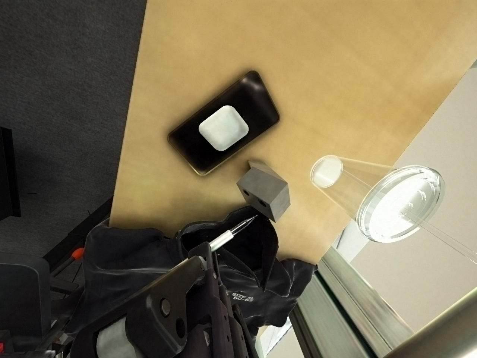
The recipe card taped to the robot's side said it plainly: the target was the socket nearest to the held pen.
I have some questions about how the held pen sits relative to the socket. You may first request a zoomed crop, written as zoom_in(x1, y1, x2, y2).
zoom_in(210, 160, 310, 260)
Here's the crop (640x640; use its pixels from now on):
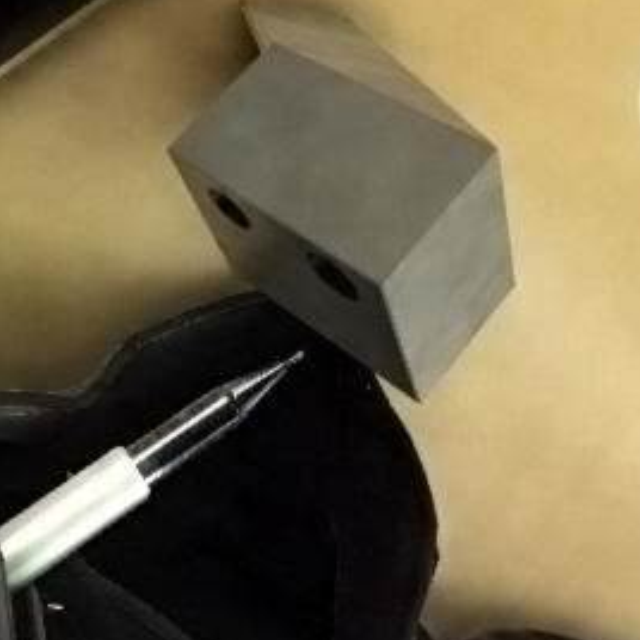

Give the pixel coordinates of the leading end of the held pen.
(302, 353)

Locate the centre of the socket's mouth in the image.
(332, 276)

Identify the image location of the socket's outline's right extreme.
(356, 297)

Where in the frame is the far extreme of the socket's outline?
(327, 283)

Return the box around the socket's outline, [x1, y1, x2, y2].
[309, 255, 356, 297]

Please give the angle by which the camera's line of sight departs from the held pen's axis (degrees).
78 deg

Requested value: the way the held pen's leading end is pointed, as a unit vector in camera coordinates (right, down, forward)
[0.83, -0.51, 0.23]

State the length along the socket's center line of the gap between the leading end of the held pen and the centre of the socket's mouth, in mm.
15.6 mm

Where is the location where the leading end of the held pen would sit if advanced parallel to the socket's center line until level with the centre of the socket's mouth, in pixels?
(358, 288)

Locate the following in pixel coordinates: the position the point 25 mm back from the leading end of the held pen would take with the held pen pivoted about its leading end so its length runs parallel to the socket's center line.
(205, 464)

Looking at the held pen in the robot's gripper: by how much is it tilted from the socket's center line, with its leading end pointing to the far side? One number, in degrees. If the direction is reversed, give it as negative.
+1

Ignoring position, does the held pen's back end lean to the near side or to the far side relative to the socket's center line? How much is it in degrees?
near side, 1 deg

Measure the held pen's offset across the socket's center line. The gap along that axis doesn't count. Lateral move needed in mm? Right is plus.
-4.8 mm

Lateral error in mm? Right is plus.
4.8 mm

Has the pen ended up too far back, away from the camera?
No

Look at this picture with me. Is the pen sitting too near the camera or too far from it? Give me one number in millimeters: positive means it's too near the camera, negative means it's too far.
+5.2 mm
